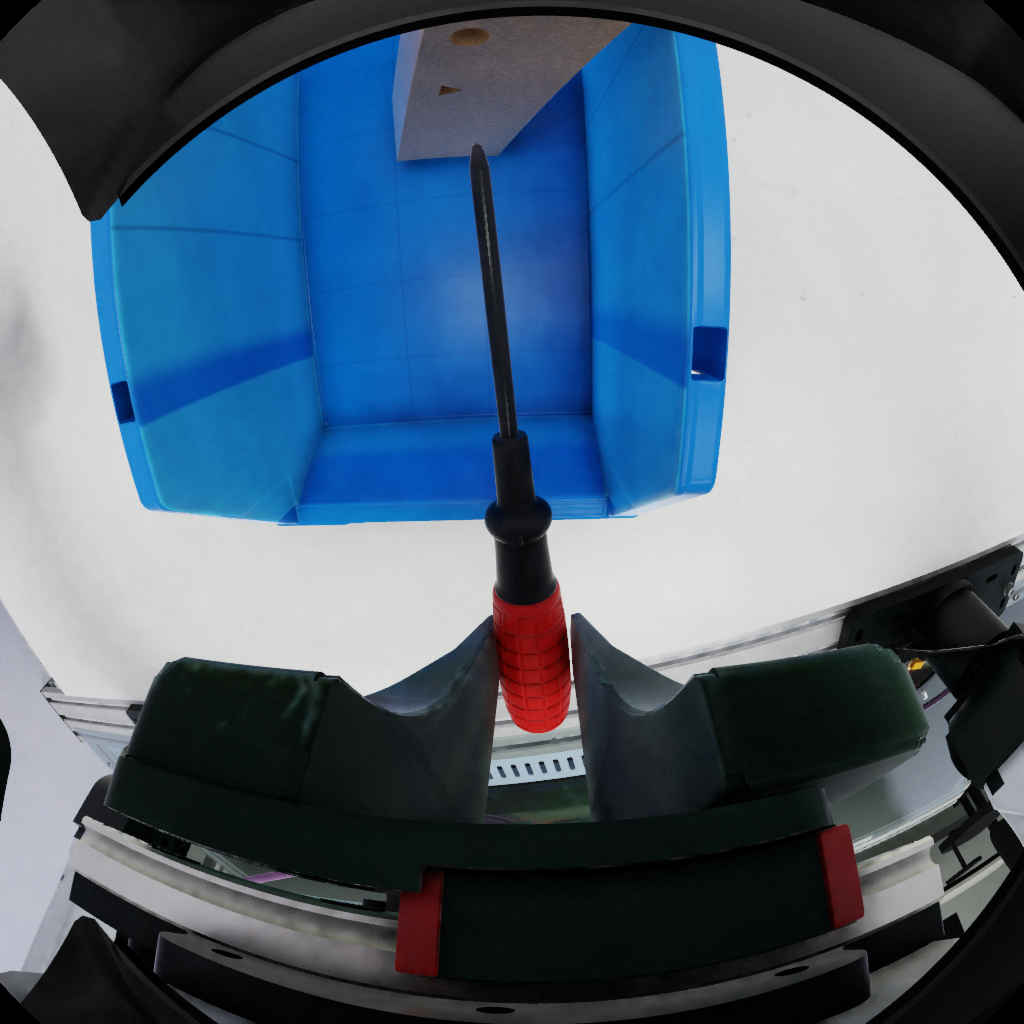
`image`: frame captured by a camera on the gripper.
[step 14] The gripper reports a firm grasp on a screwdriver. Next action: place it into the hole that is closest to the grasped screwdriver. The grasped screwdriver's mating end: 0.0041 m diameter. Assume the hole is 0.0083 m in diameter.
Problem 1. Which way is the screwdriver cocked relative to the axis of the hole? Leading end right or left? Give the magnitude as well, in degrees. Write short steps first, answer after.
Leading end at (476, 143)
50 mm back along its center line: (502, 373)
If it were straight, that would be at (498, 375)
The difference has a component of 4.9 px right
At about 4.72 px/mm, that's 4.9 / 4.72 = 1.0 mm
Its tail end leans asin(1.0 / 50) = 1° that way, so its leading end points left
Answer: Left, 1°
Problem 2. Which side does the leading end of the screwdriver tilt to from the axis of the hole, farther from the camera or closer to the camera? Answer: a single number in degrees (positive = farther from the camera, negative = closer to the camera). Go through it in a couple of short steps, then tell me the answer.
If it were straight, the screwdriver would be seen about 72° from end-on
It's seen about 75° from end-on
Its tail end leans 75 - 72 = 3° farther from the camera, so its leading end points closer to the camera
Answer: -3
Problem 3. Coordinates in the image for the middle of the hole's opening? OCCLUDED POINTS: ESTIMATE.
(469, 37)
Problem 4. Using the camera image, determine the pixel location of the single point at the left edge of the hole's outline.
(449, 39)
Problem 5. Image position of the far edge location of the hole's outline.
(470, 45)
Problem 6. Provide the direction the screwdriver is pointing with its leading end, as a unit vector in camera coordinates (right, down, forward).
[-0.10, -0.87, -0.48]
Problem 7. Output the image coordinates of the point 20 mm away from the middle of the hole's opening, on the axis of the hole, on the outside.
(476, 113)
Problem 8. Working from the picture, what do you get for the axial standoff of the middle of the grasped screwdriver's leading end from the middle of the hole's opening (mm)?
27.3 mm
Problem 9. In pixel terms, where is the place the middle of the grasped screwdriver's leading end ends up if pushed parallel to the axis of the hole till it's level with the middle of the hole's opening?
(466, 37)
